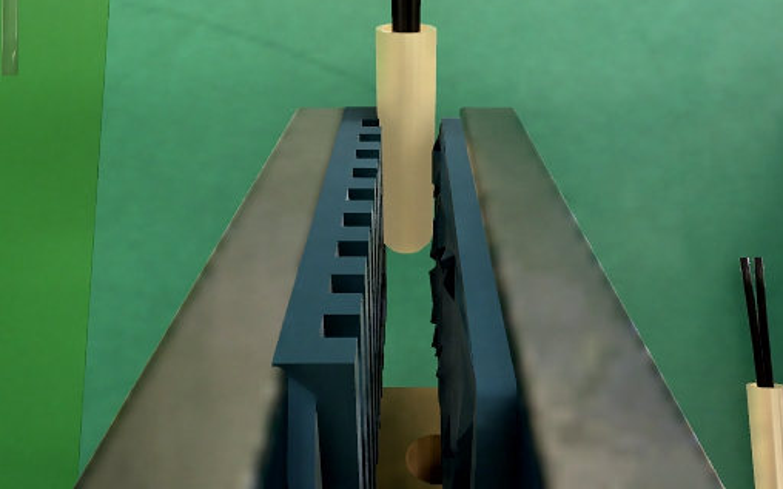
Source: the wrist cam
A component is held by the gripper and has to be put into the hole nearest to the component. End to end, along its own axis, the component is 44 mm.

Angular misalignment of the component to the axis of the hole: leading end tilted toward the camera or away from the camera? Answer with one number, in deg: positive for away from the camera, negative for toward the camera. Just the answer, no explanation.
3
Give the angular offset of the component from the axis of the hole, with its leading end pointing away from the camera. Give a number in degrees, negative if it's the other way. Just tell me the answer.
3
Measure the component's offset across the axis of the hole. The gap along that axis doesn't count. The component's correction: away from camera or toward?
Toward the camera.
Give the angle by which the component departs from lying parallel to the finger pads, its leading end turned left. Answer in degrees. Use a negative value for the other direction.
0
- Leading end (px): (406, 245)
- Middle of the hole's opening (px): (439, 458)
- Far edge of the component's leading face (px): (407, 233)
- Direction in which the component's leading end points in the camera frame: [-0.01, 0.93, 0.38]
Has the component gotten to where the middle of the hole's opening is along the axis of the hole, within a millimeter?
No
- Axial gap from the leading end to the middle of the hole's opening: 20.3 mm
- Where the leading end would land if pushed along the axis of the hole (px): (404, 402)
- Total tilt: 3 degrees
